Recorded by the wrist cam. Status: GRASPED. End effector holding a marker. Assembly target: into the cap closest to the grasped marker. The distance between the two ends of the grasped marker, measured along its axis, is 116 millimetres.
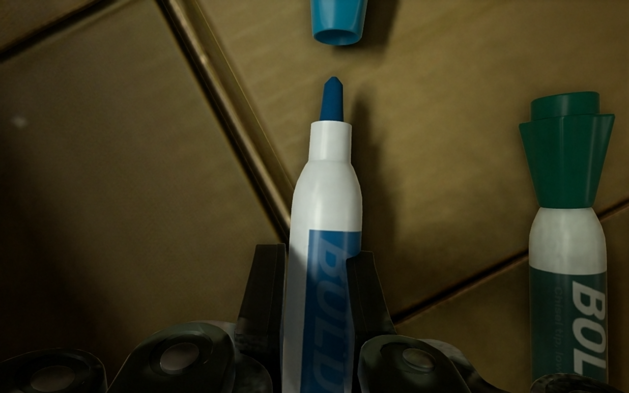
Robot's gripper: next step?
Swing the marker's tail end 6° away from the camera, pivoting on its leading end. Shift the marker 2 mm away from the camera. Then guide it straight in.

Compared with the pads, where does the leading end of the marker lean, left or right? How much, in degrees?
2° right

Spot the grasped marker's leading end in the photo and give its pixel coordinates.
(333, 77)

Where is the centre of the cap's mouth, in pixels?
(336, 37)

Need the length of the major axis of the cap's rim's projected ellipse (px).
43

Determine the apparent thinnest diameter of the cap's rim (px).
15

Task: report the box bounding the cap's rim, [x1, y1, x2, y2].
[315, 29, 358, 44]

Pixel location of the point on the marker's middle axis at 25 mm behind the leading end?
(328, 177)

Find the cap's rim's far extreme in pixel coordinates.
(336, 44)

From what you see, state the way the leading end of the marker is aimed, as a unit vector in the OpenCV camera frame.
[0.05, -1.00, 0.03]

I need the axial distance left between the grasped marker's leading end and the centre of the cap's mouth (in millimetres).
10
